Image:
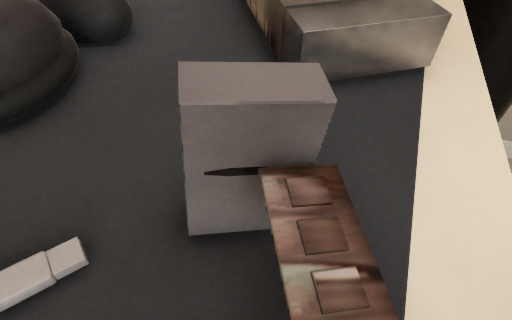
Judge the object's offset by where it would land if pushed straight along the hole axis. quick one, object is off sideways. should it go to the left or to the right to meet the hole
to the left
